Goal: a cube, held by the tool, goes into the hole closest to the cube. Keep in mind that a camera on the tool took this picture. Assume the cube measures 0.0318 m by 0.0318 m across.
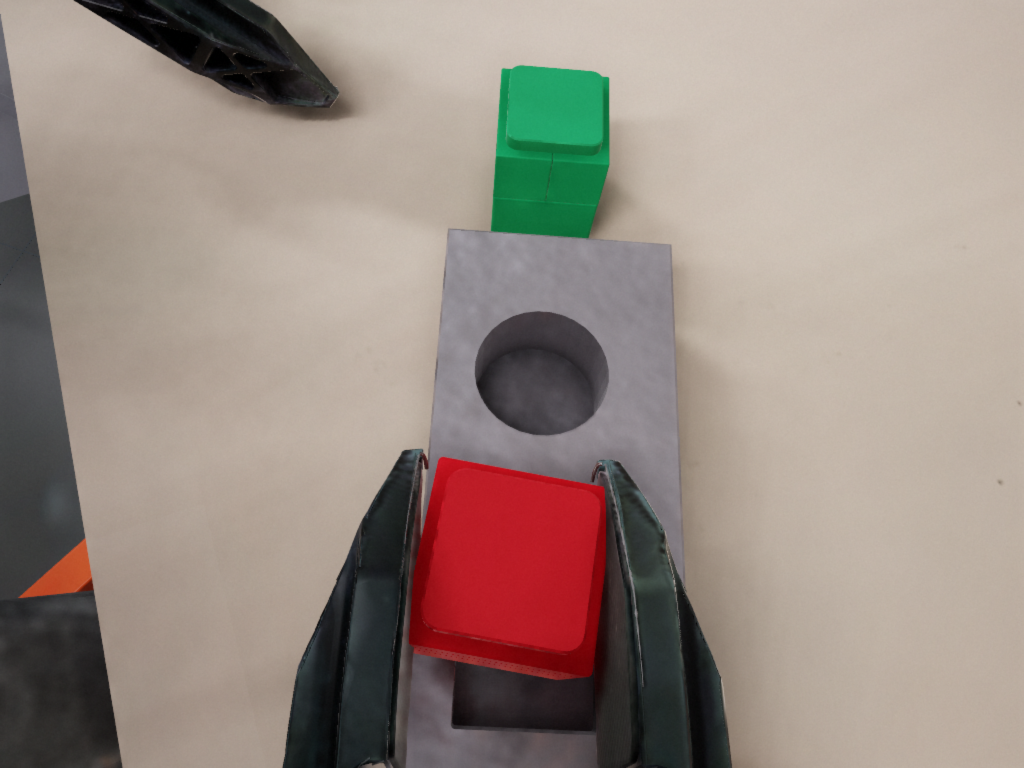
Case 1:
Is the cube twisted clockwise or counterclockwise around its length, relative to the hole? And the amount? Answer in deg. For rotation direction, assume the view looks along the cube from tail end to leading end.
clockwise, 7 deg
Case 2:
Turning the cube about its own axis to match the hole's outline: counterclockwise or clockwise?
counterclockwise
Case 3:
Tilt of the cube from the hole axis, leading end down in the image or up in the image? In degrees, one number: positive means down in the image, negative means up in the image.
0
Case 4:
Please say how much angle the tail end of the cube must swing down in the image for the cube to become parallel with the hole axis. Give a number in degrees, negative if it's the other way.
0
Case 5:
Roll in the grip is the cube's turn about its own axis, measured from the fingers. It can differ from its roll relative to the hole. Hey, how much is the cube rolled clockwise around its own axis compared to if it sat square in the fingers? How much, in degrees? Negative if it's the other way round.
+8
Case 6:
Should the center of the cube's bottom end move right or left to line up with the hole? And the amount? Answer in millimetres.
right, 7.8 mm
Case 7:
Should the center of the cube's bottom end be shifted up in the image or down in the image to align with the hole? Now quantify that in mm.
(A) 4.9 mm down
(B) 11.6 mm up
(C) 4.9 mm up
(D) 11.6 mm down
D
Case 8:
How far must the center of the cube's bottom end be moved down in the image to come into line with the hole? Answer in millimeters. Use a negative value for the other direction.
+11.6
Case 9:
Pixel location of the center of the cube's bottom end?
(498, 589)
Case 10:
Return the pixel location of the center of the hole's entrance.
(533, 647)
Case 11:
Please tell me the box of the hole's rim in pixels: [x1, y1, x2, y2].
[450, 564, 610, 736]
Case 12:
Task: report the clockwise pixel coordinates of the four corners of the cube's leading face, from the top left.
(441, 503), (581, 530), (560, 680), (410, 652)
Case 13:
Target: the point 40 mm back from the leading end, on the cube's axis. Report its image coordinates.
(513, 559)
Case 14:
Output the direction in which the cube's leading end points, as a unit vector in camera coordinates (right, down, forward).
[-0.07, 0.37, 0.93]
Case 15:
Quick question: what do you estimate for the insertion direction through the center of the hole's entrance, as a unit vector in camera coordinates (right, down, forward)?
[-0.06, 0.38, 0.92]
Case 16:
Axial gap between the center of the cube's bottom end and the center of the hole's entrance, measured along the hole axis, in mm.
Hard to tell from nearly end-on: about 0 to 18 mm. A look from the side would settle it.
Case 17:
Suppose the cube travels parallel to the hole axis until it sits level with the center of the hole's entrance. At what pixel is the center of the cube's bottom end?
(497, 592)
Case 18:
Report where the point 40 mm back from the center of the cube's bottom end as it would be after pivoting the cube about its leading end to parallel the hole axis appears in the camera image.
(510, 557)
